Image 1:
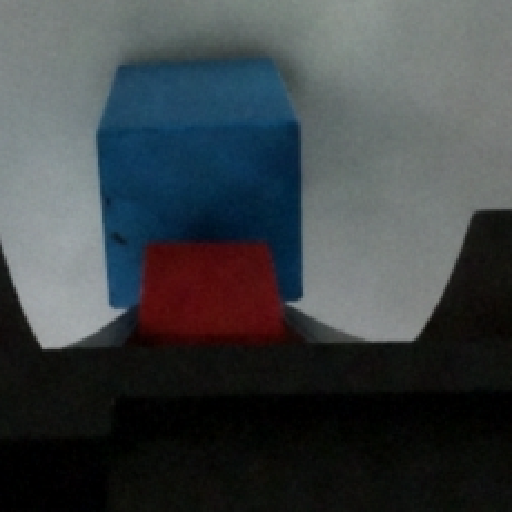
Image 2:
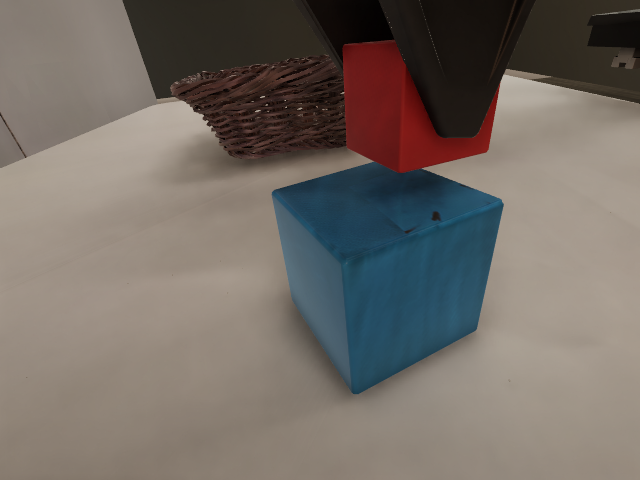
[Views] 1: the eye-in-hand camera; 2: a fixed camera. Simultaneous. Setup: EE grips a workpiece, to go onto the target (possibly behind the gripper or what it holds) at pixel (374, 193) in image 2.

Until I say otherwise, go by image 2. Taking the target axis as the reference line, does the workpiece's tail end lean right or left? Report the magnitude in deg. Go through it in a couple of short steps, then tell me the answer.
Leading end at [412, 150]
10 mm back along its center line: [415, 115]
If it were straight, that would be at [414, 115]
The difference has a component of 1.2 px right
At about 3.7 px/mm, that's 1.2 / 3.7 = 0.3 mm
Its tail end leans asin(0.3 / 10) = 2° that way, so its leading end points left
Answer: 2° right

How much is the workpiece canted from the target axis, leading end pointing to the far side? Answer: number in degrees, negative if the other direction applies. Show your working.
If it were straight, the workpiece would be seen about 72° from end-on
It's seen about 74° from end-on
Its tail end leans 74 - 72 = 2° to the far side, so its leading end points to the near side
Answer: -2

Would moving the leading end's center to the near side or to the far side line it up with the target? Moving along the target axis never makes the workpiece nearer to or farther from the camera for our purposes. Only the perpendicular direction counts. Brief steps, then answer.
Image 2: leading end at [412, 150], target at [374, 193]
Image 1: leading end at [207, 296], target at [201, 219]
Let g be the gap along the axis, d the offset away from image 2's camera, and s the offset to the right in image 2
s ≈ 10.9 mm
In image 2 it looks 12.2 mm out along the axis: 0.91 g + 0.42 d - 0.03 s = 12.2
In image 1 it looks 0.6 mm across the axis (right is positive): 0.8 d - 0.59 s = 0.6
Solving: g = 9.7 mm, d = 8.8 mm
Answer: Near side

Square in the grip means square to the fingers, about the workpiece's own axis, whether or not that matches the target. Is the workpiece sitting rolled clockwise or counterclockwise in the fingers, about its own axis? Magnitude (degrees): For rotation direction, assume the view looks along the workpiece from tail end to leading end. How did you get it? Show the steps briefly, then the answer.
Across its leading end, its midline runs from [369, 160] to [451, 142]
Square in the fingers, that would run from [369, 160] to [451, 141]
So it's rolled about 1° clockwise
Answer: 1° clockwise

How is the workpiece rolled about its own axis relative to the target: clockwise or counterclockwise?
Clockwise
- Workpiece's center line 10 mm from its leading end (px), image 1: [208, 328]
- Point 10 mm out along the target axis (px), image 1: [202, 243]
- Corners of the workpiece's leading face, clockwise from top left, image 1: [145, 241], [268, 240], [266, 349], [148, 349]
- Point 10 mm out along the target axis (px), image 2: [373, 161]
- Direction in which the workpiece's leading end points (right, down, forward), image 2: [0.07, 0.85, 0.52]
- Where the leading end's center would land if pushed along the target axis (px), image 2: [411, 181]
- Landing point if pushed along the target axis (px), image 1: [205, 270]
